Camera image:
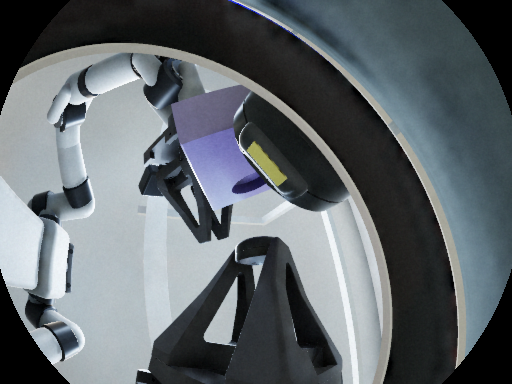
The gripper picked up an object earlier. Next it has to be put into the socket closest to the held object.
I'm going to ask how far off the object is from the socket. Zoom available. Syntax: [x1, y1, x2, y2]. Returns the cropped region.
[170, 140, 300, 270]
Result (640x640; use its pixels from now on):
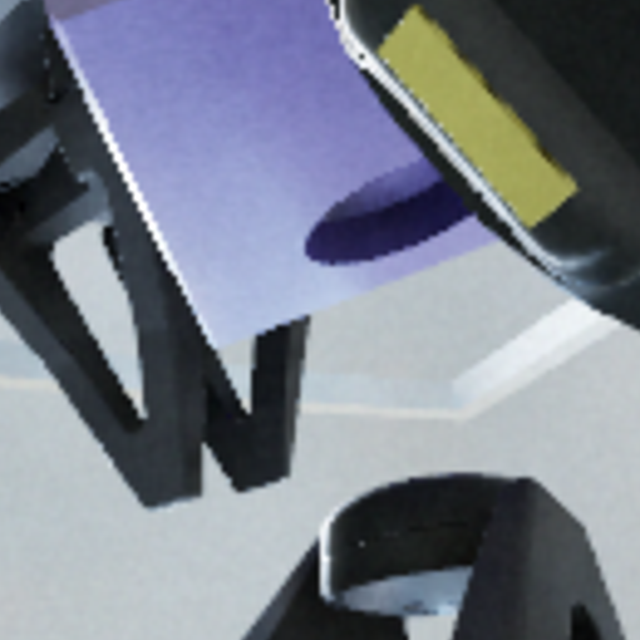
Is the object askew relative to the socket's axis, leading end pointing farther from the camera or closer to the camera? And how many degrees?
16.1° farther
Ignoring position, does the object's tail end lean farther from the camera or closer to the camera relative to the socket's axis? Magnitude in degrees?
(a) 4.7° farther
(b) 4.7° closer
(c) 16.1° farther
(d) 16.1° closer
d
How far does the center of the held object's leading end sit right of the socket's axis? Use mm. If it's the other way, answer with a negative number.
-12.7
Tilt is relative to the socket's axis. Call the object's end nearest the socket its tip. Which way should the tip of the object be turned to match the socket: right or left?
Left
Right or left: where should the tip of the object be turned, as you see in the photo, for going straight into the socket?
left
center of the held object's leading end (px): (434, 497)
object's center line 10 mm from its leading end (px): (444, 574)
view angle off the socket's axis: 70.4°
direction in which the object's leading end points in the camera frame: [-0.12, -0.84, 0.53]
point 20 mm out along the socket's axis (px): (474, 342)
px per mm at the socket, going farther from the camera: 2.5
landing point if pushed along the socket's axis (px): (326, 245)
